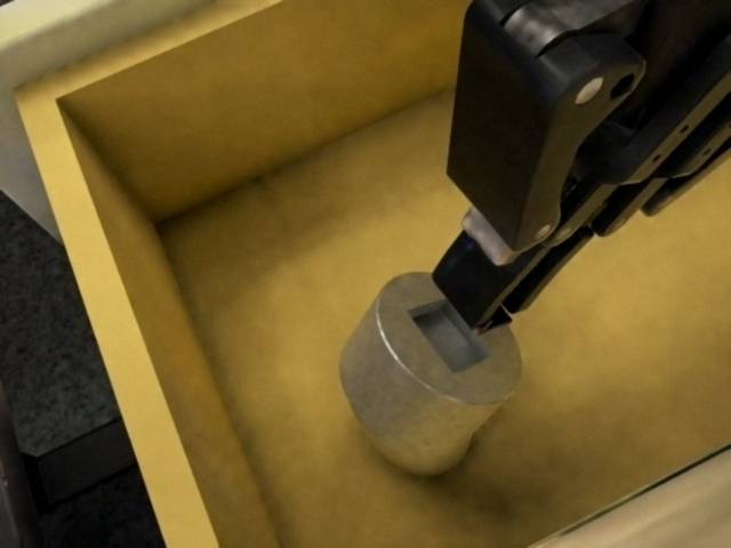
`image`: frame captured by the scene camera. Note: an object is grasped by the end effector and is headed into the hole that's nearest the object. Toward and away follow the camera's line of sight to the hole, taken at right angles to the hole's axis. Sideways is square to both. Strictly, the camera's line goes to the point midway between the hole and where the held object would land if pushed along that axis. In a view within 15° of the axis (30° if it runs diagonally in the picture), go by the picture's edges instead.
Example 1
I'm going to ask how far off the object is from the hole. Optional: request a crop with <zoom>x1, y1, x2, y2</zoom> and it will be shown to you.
<zoom>360, 250, 530, 420</zoom>
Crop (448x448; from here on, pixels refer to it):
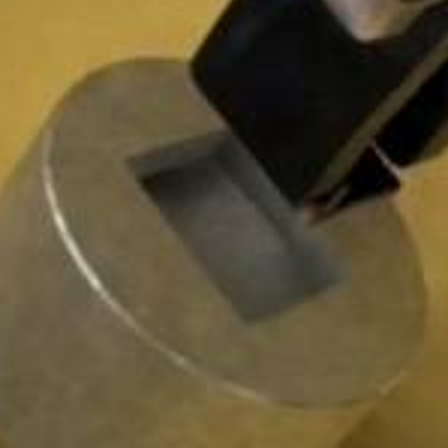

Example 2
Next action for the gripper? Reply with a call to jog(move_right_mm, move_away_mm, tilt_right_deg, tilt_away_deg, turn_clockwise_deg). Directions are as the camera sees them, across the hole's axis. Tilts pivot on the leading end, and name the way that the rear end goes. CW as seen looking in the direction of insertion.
jog(-0.1, -0.7, 1, 1, -2)

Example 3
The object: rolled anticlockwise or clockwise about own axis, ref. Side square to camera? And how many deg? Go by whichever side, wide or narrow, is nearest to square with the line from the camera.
clockwise, 23°
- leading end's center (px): [302, 146]
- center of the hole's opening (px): [242, 218]
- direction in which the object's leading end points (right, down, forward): [-0.39, 0.66, 0.64]
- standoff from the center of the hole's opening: 14.1 mm
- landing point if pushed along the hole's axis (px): [245, 216]
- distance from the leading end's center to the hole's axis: 0.7 mm
